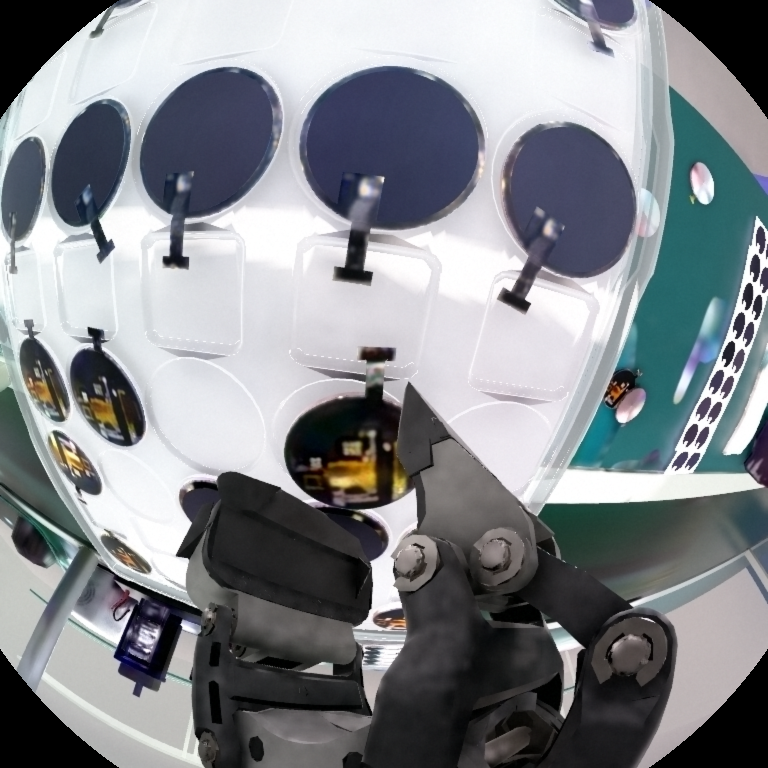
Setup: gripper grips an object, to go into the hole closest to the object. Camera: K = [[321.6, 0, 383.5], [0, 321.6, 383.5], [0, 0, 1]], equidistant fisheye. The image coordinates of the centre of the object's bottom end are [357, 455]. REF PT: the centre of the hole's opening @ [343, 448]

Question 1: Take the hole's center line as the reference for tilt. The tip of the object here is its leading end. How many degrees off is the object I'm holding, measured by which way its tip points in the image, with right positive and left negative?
-4°
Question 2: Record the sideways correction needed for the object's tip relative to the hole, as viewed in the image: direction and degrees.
Right, 4°
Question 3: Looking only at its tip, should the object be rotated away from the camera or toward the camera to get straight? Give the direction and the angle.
Toward the camera, 2°
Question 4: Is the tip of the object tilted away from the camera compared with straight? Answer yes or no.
yes
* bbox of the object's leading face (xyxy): [285, 390, 429, 504]
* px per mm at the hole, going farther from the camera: 2.4
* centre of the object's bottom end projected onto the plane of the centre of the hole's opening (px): [358, 448]
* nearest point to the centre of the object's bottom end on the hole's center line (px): [342, 454]
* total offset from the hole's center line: 4.7 mm
